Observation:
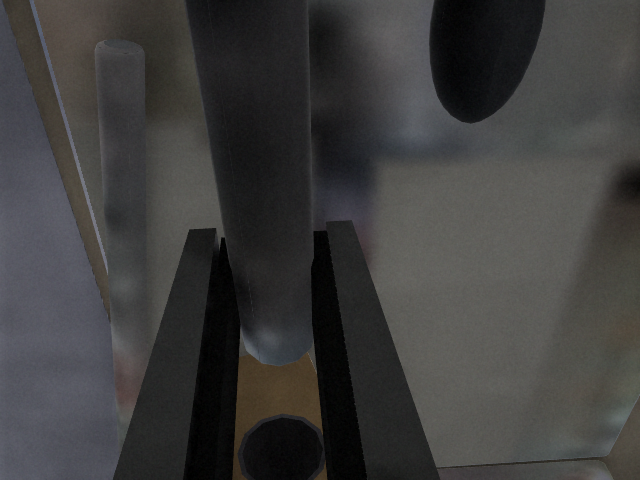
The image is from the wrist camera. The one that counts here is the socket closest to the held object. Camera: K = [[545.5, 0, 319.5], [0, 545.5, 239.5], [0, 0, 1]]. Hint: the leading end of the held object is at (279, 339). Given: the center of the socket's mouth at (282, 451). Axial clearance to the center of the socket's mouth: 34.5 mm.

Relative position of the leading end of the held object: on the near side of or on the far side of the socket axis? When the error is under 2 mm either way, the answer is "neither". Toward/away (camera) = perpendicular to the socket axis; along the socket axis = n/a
Near side
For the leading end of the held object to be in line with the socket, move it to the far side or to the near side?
Far side
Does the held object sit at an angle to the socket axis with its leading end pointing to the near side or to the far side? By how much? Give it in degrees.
Far side, 8°
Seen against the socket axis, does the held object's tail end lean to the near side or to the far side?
Near side
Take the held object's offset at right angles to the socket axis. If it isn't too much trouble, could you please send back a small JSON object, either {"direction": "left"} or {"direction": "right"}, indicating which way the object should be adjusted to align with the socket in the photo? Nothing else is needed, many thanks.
{"direction": "left"}
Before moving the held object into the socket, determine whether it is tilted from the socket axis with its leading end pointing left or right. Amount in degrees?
Right, 1°
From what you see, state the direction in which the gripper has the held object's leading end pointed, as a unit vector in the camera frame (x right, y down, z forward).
[0.01, 0.73, 0.68]
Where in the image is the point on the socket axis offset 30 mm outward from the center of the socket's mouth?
(274, 347)
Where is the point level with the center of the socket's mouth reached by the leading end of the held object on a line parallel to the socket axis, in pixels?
(288, 461)
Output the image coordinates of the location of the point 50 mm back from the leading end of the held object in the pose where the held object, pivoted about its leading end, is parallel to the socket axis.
(255, 20)
